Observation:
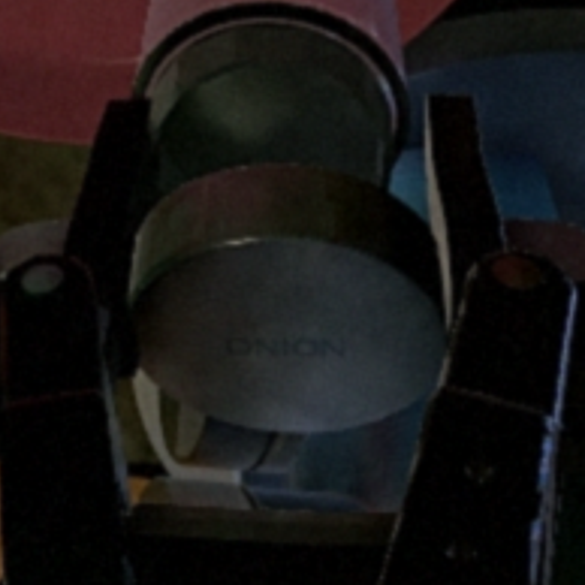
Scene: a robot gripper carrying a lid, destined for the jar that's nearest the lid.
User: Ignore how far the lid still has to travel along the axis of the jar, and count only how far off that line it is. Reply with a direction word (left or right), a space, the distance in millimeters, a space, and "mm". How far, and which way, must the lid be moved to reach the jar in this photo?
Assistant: left 3.1 mm
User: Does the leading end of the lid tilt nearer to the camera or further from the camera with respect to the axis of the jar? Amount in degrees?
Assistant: Nearer, 6.3°
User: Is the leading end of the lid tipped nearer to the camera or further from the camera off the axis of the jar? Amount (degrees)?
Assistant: Nearer, 6.3°
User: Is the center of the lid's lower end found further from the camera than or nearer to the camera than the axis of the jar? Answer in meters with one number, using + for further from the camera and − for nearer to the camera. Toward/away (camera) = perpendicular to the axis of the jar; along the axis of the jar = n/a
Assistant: +0.0077
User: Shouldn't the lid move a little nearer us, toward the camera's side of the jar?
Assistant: Yes
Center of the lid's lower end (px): (285, 268)
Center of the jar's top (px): (266, 162)
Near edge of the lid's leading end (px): (288, 162)
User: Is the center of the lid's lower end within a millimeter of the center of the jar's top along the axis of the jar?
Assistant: No
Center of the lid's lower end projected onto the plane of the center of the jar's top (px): (286, 202)
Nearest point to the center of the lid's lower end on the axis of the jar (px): (264, 227)
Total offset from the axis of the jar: 0.0083 m
